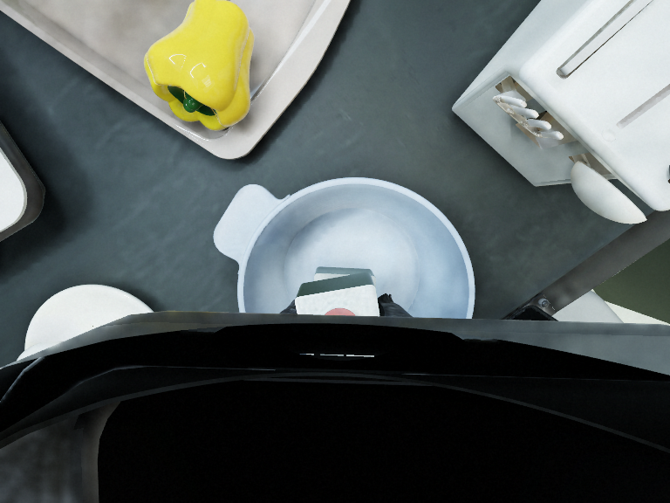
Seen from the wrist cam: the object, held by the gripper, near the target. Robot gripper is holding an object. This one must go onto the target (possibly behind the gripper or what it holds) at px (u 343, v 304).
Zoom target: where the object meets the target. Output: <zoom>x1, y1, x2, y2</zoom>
<zoom>260, 220, 400, 360</zoom>
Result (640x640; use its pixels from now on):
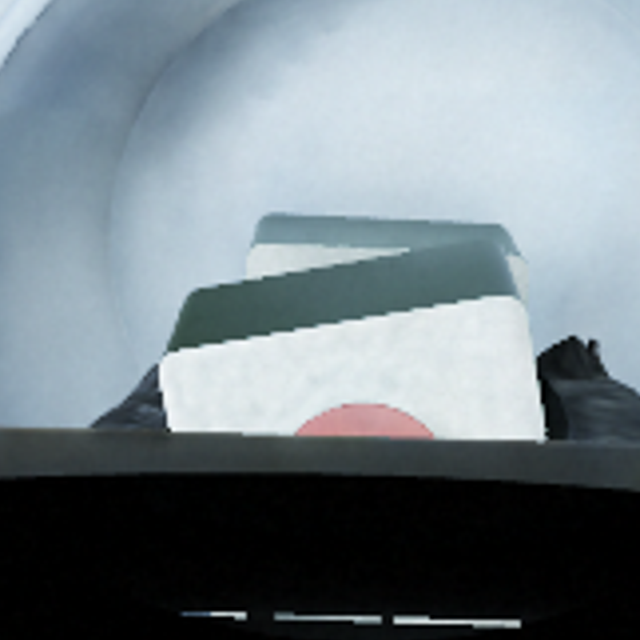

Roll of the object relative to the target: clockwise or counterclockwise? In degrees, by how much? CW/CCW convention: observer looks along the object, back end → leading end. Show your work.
Across its leading end, its midline runs from (210, 434) to (526, 380)
Matched to the target, that would run from (207, 399) to (528, 415)
So it's rolled about 13° counterclockwise
Answer: counterclockwise, 13°

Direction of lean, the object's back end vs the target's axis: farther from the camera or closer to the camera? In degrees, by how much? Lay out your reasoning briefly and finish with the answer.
Leading end at (367, 407)
10 mm back along its center line: (368, 442)
If it were straight, that would be at (369, 436)
The difference has a component of 6.2 px farther from the camera
At about 8.8 px/mm, that's 6.2 / 8.8 = 0.7 mm
Its back end leans asin(0.7 / 10) = 4° that way, so its leading end points closer to the camera
Answer: farther, 4°

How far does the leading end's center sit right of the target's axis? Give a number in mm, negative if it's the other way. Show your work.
Leading end at (367, 407), target at (381, 385)
Gap along the axis ≈ 20.3 mm
Pushed straight on, it lands at (365, 358)
Its miss has a component of 14.8 px left
Scale that way ≈ 7.66 px/mm
Offset = 14.8 / 7.66 = 1.9 mm
Answer: -1.9

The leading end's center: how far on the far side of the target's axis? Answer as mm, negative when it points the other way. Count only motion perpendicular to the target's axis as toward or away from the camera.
-3.8

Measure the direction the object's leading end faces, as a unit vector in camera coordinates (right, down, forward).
[0.01, -0.21, 0.98]
